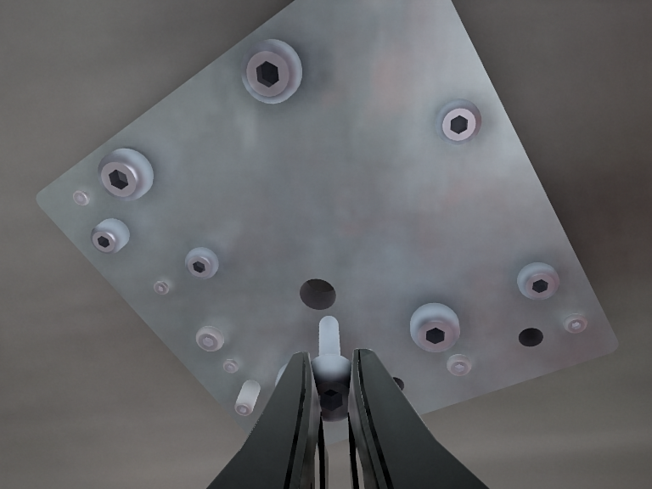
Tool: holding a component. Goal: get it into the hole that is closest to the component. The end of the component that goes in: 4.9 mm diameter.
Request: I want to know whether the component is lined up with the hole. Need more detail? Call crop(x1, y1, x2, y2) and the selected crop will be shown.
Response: crop(210, 260, 400, 450)
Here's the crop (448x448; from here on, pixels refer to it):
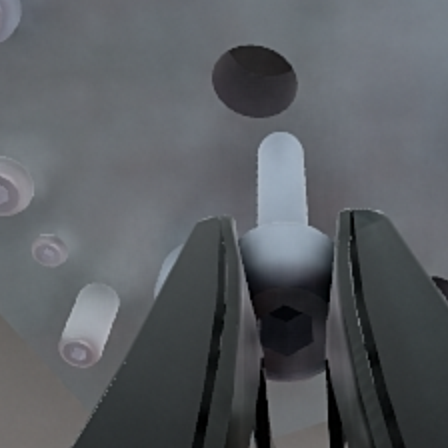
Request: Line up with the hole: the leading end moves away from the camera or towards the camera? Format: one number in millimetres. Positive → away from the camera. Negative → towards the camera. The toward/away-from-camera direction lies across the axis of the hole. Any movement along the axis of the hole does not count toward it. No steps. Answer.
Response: -1.9
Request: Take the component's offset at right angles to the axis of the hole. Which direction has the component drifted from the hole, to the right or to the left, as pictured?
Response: It has drifted to the right.
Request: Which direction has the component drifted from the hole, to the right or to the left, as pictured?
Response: It has drifted to the right.
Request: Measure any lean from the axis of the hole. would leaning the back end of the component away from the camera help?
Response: yes
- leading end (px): (280, 149)
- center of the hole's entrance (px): (254, 82)
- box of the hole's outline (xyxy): [212, 45, 297, 118]
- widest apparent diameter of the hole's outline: 87 px
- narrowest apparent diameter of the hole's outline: 72 px
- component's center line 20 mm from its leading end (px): (283, 253)
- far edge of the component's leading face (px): (275, 169)
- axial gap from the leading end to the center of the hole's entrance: 8.5 mm
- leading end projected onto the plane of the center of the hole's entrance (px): (290, 105)
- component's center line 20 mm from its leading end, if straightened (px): (250, 278)
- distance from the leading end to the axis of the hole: 5.1 mm
